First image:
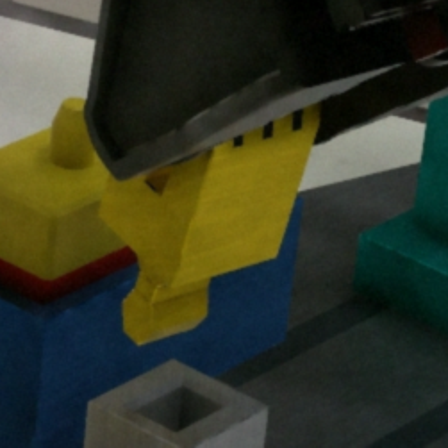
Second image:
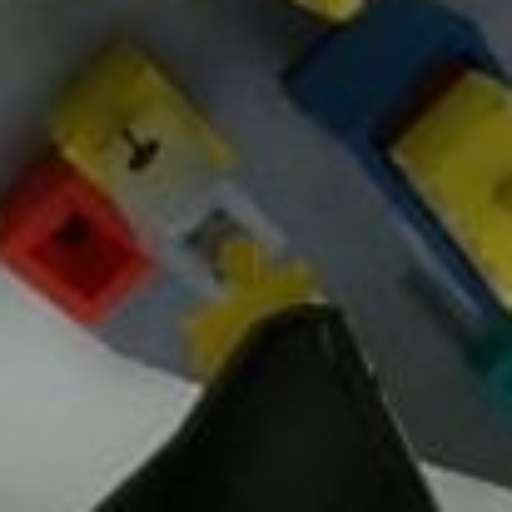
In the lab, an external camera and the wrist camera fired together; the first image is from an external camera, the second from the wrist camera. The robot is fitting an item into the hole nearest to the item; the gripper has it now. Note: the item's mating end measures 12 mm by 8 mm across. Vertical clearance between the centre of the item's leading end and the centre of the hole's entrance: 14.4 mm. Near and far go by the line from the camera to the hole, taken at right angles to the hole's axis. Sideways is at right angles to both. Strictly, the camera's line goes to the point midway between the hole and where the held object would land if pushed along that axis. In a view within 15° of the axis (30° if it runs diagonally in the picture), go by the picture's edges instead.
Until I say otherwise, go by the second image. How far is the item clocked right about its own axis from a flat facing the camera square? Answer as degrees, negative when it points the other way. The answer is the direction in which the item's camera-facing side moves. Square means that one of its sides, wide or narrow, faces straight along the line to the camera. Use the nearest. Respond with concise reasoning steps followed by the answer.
Across its leading end, its midline runs from x=233, y=267 to x=260, y=254
Square to the camera, that would run from x=232, y=265 to x=260, y=256
So it's rolled about 11° left
So: -11

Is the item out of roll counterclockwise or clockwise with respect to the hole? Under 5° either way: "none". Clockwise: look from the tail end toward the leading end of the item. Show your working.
Across its leading end, its midline runs from x=233, y=267 to x=260, y=254
Matched to the hole, that would run from x=234, y=269 to x=258, y=252
So it's rolled about 11° clockwise
So: Clockwise

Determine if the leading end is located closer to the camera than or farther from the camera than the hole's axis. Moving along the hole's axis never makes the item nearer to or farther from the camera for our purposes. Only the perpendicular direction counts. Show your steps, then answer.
The second image: leading end at x=246, y=261, hole at x=222, y=246
The first image: leading end at x=158, y=330, hole at x=179, y=403
Let g be the gap along the axis, d the offset away from the second image's camera, and s the offset to the right in the second image
s ≈ 1.9 mm
In the second image it looks 4.7 mm out along the axis: 0.6 g + 0.8 d - 0.01 s = 4.7
In the first image it looks 11.4 mm out along the axis: 0.87 g + 0.36 d + 0.34 s = 11.4
Solving: g = 14.4 mm, d = -4.9 mm
So: Closer

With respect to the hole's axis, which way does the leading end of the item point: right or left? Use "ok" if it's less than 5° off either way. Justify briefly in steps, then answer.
Leading end at x=246, y=261
10 mm back along its center line: x=258, y=296
If it were straight, that would be at x=269, y=289
The difference has a component of 12.7 px left
At about 5.93 px/mm, that's 12.7 / 5.93 = 2.1 mm
Its tail end leans asin(2.1 / 10) = 12° that way, so its leading end points right
So: Right
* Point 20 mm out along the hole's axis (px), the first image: x=191, y=296
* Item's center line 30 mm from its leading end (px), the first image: x=202, y=184
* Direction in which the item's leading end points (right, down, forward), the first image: [-0.25, 0.79, 0.56]
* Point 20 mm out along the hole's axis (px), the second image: x=263, y=299
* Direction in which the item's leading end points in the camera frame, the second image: [-0.17, -0.51, 0.84]
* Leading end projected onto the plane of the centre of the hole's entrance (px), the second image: x=217, y=224
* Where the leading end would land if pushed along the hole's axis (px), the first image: x=149, y=406

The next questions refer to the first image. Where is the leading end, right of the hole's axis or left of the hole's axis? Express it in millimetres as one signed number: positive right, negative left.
-4.7

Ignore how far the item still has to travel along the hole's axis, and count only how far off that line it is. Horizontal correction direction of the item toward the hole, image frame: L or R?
R
